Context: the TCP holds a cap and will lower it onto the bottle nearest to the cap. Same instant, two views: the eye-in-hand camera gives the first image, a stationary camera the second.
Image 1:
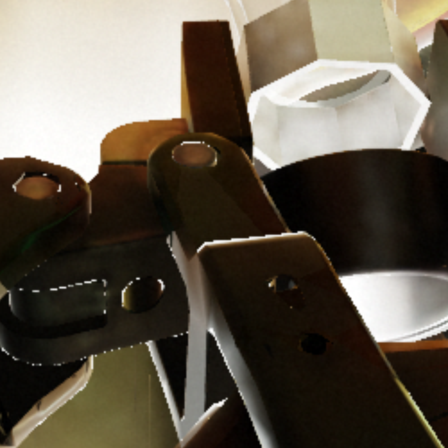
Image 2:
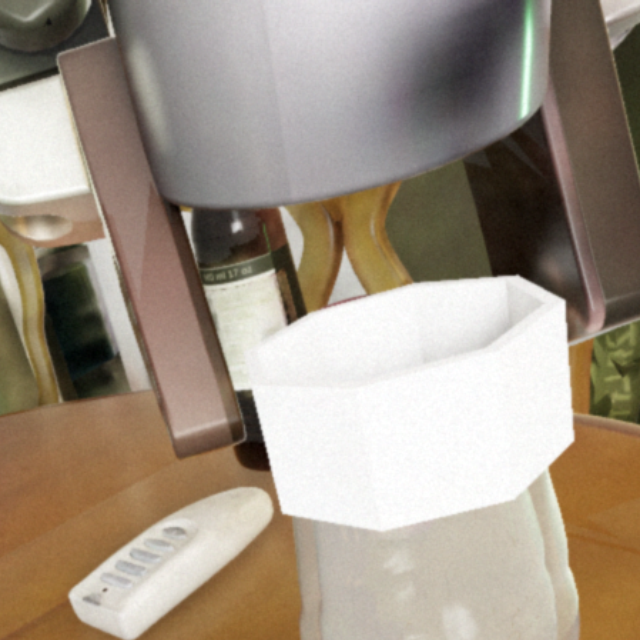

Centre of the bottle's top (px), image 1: [334, 122]
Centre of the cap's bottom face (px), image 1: [346, 203]
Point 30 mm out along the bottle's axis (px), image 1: [360, 292]
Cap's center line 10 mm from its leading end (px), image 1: [355, 269]
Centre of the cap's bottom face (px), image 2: [338, 139]
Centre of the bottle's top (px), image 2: [389, 328]
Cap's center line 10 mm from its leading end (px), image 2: [324, 14]
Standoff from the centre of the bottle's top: 0.017 m
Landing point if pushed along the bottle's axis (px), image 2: [369, 323]
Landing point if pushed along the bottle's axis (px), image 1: [331, 108]
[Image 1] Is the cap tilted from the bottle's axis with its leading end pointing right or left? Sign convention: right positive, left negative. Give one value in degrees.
1.2
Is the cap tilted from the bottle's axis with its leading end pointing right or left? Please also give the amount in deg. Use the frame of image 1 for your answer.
1.2° right
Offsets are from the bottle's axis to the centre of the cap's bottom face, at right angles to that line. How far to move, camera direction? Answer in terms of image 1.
4 mm away from the camera.
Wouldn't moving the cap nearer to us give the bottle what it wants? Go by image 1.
No
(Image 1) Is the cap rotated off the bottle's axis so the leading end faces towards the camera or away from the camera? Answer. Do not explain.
Towards
